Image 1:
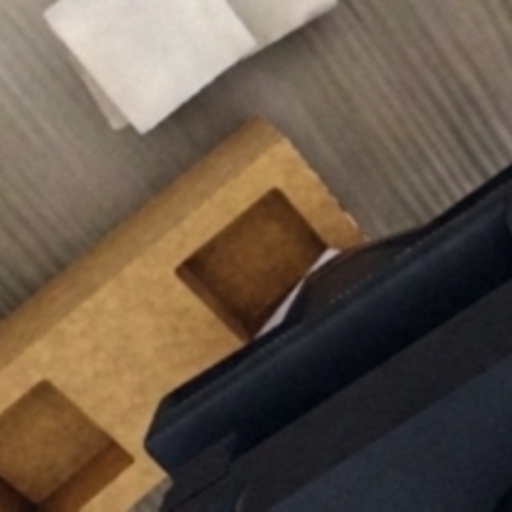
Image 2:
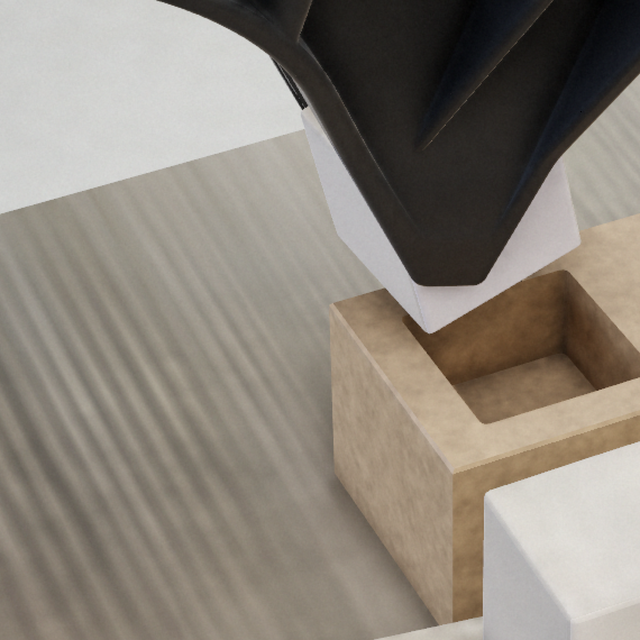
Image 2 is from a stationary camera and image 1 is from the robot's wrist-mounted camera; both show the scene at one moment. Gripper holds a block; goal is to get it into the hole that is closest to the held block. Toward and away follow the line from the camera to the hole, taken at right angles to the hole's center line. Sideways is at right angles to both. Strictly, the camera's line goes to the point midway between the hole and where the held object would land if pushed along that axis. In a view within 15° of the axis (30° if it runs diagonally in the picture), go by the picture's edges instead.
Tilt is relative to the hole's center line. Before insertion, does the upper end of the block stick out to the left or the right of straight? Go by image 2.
left

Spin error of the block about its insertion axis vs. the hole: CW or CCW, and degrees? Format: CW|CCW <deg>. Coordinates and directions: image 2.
CCW 5.1

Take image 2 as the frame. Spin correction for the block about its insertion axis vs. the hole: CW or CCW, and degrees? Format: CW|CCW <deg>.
CW 5.1

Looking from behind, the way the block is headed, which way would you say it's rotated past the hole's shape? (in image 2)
Counterclockwise.

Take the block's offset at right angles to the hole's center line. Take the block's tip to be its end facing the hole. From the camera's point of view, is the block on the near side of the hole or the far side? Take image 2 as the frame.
The far side.

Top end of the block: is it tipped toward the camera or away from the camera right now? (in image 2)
toward

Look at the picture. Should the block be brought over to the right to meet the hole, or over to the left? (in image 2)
right

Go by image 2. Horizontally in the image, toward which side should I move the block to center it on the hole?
The right.

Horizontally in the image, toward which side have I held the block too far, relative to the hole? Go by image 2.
The left.
